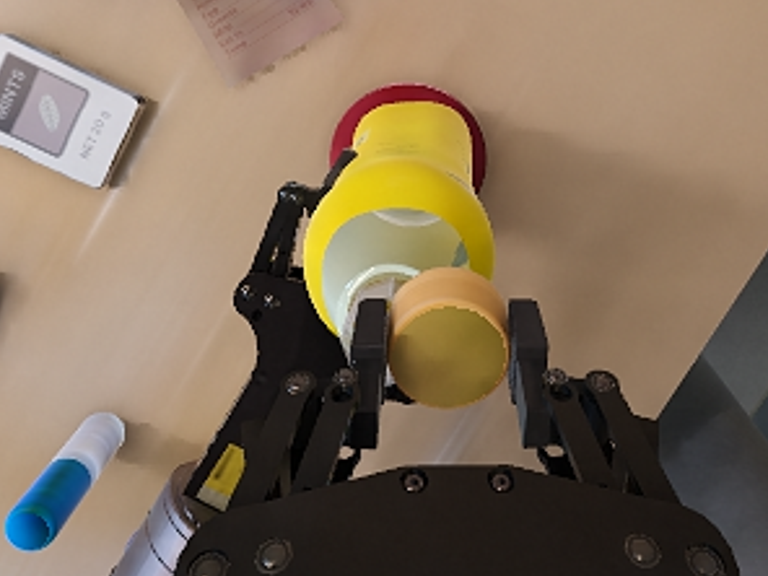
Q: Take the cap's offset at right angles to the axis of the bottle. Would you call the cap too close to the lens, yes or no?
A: Yes

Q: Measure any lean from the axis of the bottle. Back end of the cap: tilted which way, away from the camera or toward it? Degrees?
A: Away from the camera, 7°

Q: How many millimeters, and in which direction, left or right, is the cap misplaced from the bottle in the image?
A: 15.5 mm, right

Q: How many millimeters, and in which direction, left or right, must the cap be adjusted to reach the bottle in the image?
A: 15.5 mm, left
